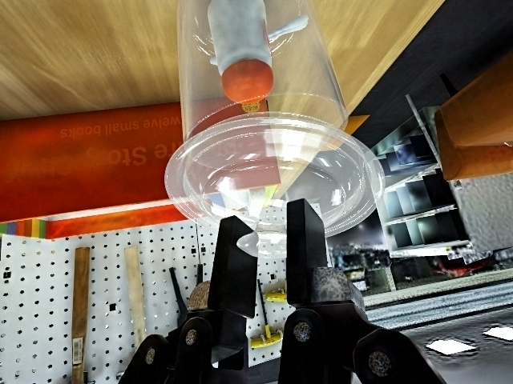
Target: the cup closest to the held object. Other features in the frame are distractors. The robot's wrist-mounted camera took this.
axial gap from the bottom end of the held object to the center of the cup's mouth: 28.3 mm

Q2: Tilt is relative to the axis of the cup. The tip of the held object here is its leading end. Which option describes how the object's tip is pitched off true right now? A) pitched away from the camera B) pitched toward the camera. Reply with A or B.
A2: A

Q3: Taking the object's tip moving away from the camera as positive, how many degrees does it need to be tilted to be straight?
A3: -20.8°
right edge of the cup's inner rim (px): [344, 127]

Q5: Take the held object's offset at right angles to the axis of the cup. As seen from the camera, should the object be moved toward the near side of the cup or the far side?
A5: far

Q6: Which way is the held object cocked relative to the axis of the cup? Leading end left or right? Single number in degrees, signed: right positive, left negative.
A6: 9.4

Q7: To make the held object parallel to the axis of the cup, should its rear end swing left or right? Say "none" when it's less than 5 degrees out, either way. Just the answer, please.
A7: right
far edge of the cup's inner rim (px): [270, 167]
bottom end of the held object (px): [272, 181]
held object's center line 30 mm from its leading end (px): [270, 241]
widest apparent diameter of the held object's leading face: 185 px
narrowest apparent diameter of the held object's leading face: 113 px
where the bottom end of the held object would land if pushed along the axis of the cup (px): [262, 128]
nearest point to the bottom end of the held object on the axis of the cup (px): [274, 190]
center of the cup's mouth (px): [266, 142]
